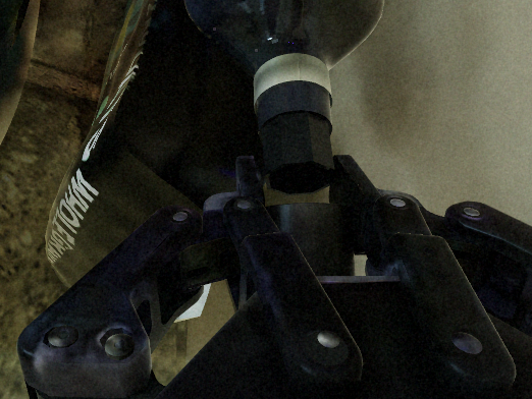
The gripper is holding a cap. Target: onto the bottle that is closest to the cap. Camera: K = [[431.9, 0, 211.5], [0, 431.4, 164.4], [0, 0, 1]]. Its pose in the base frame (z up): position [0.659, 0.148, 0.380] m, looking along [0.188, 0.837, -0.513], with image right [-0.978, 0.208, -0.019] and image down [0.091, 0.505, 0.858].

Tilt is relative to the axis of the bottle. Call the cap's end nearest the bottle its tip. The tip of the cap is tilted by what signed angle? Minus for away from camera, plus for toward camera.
+16°
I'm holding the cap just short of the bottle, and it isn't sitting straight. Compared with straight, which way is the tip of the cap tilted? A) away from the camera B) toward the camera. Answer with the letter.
B
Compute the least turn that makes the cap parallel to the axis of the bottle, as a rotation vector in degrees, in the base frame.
[16, -3, 0]
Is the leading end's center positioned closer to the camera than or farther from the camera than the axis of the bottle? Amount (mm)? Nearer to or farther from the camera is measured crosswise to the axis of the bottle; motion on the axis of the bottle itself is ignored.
closer, 1.0 mm
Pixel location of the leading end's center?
(302, 209)
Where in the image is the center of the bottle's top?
(299, 179)
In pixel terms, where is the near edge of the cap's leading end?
(301, 202)
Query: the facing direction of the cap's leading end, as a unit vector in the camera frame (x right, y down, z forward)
[0.00, -0.97, 0.25]
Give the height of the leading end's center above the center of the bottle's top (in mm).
12.6 mm
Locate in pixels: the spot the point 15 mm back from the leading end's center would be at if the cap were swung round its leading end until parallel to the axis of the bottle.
(306, 250)
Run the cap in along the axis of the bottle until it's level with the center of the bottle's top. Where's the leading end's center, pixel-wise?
(299, 178)
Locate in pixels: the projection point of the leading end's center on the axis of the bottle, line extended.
(302, 210)
